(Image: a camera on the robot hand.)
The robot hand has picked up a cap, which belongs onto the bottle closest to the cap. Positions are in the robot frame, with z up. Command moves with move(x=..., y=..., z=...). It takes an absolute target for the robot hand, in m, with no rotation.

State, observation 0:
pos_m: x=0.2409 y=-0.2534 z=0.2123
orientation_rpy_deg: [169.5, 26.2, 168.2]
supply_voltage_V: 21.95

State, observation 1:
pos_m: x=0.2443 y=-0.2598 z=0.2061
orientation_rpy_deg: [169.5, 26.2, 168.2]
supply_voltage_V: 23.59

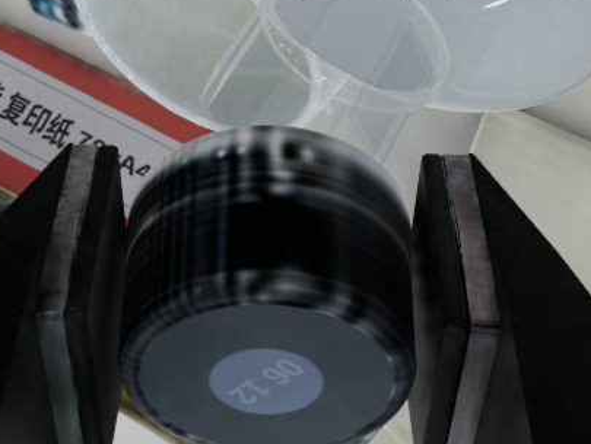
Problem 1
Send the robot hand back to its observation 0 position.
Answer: move(x=0.2409, y=-0.2534, z=0.2123)
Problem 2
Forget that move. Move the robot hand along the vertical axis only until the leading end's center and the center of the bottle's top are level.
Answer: move(x=0.2443, y=-0.2598, z=0.1919)
